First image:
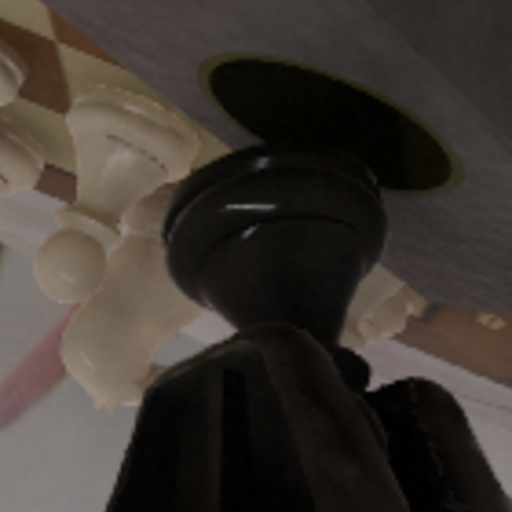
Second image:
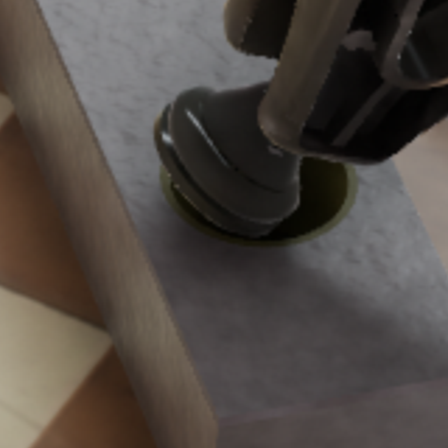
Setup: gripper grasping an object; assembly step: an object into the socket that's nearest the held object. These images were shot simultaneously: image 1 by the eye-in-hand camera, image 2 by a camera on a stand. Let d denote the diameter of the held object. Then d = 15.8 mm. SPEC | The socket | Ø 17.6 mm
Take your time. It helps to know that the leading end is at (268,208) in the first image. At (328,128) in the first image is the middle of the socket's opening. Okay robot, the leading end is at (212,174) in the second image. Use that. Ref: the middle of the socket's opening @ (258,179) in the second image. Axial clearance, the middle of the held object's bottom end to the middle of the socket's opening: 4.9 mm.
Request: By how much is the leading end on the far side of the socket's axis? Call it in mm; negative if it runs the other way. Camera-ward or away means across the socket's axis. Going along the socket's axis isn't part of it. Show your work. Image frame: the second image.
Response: The second image: leading end at (212,174), socket at (258,179)
The first image: leading end at (268,208), socket at (328,128)
Let g be the gap along the axis, d the offset away from the second image's camera, and s the offset to the right in the second image
s ≈ -4.5 mm
In the second image it looks 0.1 mm out along the axis: 0.74 g + 0.68 d = 0.1
In the first image it looks 6.9 mm out along the axis: 0.94 g - 0.3 d - 0.16 s = 6.9
Solving: g = 4.9 mm, d = -5.2 mm
Answer: -5.2
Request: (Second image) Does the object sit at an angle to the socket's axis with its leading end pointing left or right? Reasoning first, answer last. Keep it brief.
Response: Leading end at (212,174)
10 mm back along its center line: (280,111)
If it were straight, that would be at (219,97)
The difference has a component of 62.4 px right
At about 10.43 px/mm, that's 62.4 / 10.43 = 6.0 mm
Its tail end leans asin(6.0 / 10) = 37° that way, so its leading end points left
Answer: Left
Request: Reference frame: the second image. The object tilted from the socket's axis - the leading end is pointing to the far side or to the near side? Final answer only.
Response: Near side
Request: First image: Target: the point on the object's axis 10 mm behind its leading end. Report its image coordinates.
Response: (294,325)
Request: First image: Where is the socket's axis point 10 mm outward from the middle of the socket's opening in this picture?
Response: (271,259)
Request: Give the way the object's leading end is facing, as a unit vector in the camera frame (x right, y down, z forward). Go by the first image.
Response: [-0.14, -0.82, 0.56]
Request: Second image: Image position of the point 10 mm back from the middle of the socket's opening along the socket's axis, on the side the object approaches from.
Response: (265,103)
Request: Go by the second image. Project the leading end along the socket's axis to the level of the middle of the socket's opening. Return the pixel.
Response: (209,211)
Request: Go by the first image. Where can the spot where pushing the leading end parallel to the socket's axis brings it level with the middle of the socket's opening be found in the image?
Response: (295,148)
